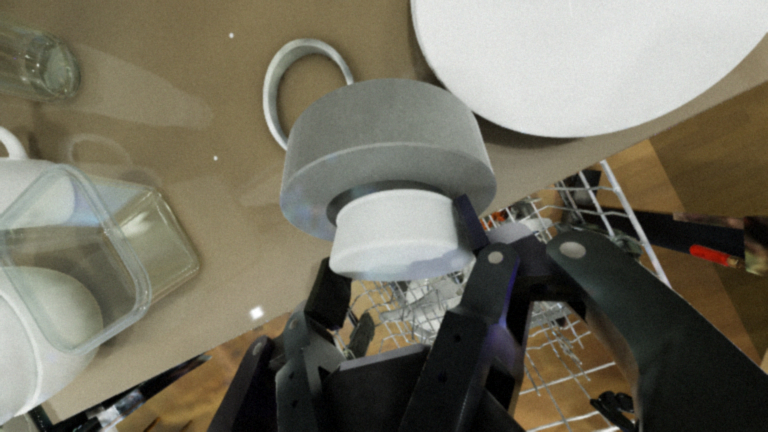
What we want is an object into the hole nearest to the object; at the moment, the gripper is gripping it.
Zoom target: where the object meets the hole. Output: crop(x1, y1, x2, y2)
crop(280, 60, 550, 330)
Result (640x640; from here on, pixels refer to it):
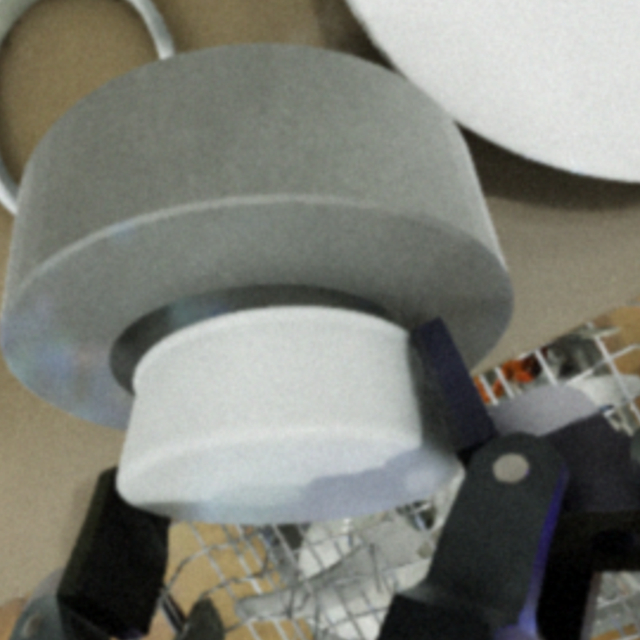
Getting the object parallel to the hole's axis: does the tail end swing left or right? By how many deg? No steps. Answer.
1° right
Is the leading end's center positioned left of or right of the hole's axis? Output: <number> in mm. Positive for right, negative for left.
+5
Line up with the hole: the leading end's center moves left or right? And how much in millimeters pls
5 mm left
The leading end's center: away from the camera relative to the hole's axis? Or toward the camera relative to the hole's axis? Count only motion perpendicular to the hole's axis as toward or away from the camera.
Toward
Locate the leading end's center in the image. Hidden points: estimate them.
(278, 376)
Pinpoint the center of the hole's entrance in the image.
(257, 366)
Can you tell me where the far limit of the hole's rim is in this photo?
(264, 417)
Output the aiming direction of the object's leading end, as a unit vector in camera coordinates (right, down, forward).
[-0.04, -0.89, 0.45]
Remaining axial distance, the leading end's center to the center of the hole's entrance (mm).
5 mm
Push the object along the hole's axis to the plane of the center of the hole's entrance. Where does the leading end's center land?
(276, 358)
